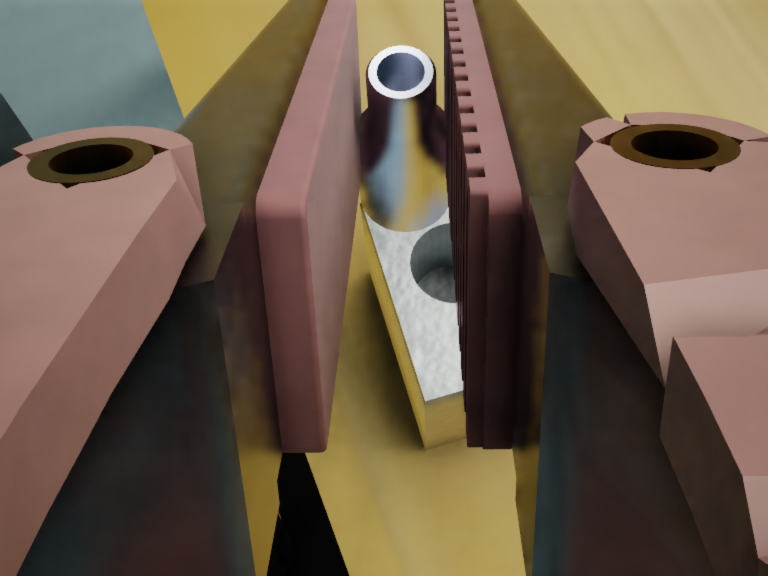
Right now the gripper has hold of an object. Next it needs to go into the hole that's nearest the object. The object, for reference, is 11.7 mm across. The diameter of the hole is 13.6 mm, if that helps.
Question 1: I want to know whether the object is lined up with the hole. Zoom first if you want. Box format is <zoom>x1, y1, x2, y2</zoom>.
<zoom>140, 0, 610, 470</zoom>
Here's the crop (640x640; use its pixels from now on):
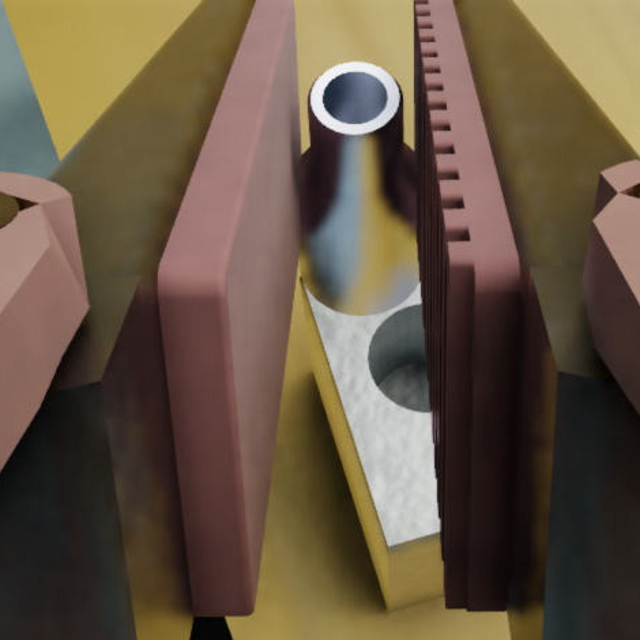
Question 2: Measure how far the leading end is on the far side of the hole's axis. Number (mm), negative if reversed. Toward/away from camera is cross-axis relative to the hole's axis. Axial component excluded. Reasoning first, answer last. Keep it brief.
Leading end at (362, 263), hole at (429, 357)
Gap along the axis ≈ 23.5 mm
Pushed straight in, it lands at (367, 372)
Its miss has a component of 14.9 px to the near side
Scale that way ≈ 8.05 px/mm
Offset = 14.9 / 8.05 = 1.9 mm
So: -1.9
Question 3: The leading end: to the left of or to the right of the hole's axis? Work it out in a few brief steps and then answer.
Leading end at (362, 263), hole at (429, 357)
Gap along the axis ≈ 23.5 mm
Pushed straight in, it lands at (367, 372)
Its miss has a component of 61.5 px left
Scale that way ≈ 8.99 px/mm
Offset = 61.5 / 8.99 = 6.8 mm
So: left
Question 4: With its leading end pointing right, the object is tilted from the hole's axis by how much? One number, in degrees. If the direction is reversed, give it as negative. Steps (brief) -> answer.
Leading end at (362, 263)
20 mm back along its center line: (356, 136)
If it were straight, that would be at (355, 134)
The difference has a component of 1.3 px right
At about 12.49 px/mm, that's 1.3 / 12.49 = 0.1 mm
Its top leans asin(0.1 / 20) = 0° that way
So: 0
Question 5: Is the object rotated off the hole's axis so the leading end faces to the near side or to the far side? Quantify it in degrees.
far side, 1°
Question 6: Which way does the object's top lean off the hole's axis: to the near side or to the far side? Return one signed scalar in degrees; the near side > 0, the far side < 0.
1
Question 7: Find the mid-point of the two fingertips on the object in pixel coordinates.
(356, 116)
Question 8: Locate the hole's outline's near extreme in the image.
(429, 413)
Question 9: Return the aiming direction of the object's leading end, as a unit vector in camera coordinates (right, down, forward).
[0.04, 0.41, 0.91]
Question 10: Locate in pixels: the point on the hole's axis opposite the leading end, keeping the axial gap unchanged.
(434, 246)
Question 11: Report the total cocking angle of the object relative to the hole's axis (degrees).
1°
